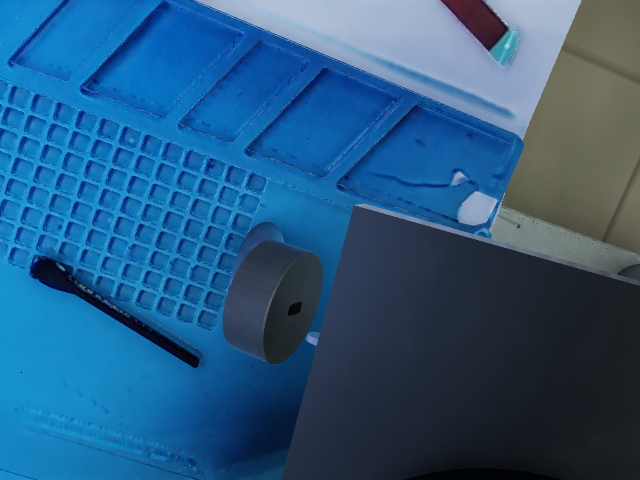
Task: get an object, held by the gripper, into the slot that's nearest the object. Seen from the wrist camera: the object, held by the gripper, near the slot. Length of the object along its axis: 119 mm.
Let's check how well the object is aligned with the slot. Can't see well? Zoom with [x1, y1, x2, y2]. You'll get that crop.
[210, 260, 320, 370]
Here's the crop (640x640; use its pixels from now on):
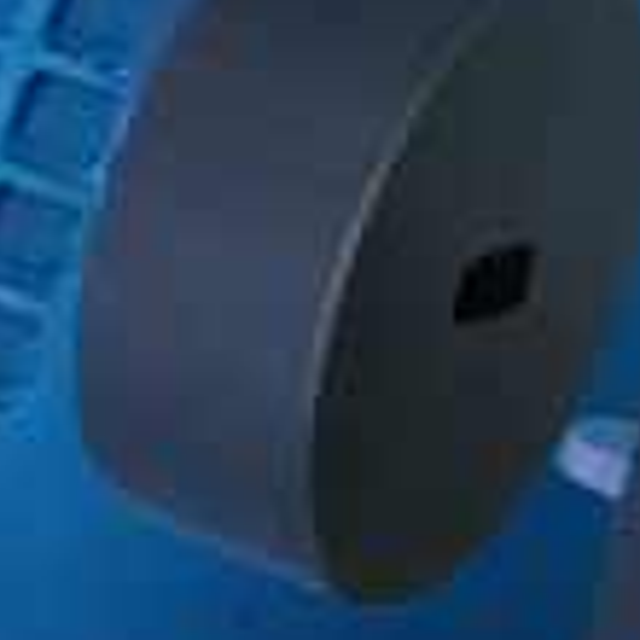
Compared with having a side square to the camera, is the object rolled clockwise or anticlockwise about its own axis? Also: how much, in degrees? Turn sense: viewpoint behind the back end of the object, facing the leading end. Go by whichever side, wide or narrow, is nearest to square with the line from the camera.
Anticlockwise, 18°
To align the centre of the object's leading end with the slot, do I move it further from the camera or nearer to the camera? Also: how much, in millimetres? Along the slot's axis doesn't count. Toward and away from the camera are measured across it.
Further, 8.0 mm
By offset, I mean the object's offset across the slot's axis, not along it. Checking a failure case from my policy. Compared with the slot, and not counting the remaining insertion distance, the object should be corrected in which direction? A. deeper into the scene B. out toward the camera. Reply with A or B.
A
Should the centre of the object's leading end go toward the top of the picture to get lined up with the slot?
Yes
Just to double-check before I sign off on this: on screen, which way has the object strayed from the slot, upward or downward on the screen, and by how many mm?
Downward, 6.0 mm
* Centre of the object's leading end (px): (574, 439)
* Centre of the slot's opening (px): (494, 283)
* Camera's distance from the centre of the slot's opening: 20.3 cm
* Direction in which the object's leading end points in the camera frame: [-0.89, -0.28, 0.37]
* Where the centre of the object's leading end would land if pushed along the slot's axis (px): (397, 369)
